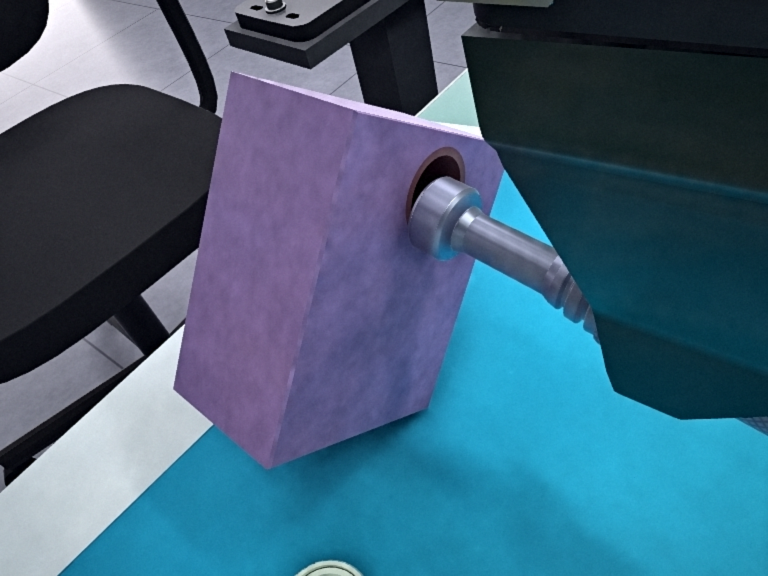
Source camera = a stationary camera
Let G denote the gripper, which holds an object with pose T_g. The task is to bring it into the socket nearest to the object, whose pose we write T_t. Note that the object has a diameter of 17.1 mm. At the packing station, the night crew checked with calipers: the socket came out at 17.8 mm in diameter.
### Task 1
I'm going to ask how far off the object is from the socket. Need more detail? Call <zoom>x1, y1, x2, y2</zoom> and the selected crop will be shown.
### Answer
<zoom>270, 40, 580, 350</zoom>
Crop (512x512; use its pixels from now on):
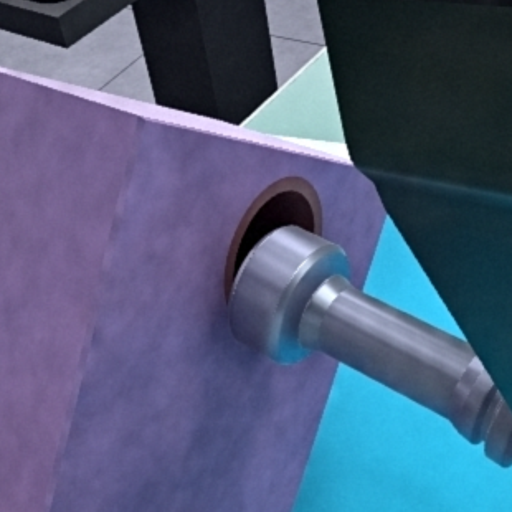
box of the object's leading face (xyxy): [223, 222, 302, 341]

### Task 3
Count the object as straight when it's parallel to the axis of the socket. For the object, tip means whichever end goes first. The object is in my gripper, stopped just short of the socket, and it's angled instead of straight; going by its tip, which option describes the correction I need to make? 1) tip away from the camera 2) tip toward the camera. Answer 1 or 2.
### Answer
1

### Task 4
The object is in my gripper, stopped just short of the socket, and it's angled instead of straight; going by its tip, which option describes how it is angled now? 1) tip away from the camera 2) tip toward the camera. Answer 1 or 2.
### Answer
2
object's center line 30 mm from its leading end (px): (460, 382)

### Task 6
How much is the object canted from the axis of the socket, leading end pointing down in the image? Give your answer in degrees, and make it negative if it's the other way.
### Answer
-4

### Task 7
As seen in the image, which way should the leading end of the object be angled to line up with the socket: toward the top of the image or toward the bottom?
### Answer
bottom

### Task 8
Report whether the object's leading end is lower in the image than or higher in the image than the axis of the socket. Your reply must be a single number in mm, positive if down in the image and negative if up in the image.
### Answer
4.1

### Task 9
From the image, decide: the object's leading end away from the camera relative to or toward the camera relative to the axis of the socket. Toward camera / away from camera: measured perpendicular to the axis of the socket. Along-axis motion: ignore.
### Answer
toward

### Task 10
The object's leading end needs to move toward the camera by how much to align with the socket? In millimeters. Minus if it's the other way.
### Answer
-3.8
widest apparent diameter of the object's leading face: 129 px
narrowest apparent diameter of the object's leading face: 59 px
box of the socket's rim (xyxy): [233, 190, 314, 315]
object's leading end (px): (264, 282)
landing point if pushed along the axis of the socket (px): (249, 277)
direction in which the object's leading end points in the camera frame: [-0.76, -0.46, 0.47]
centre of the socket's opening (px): (275, 254)
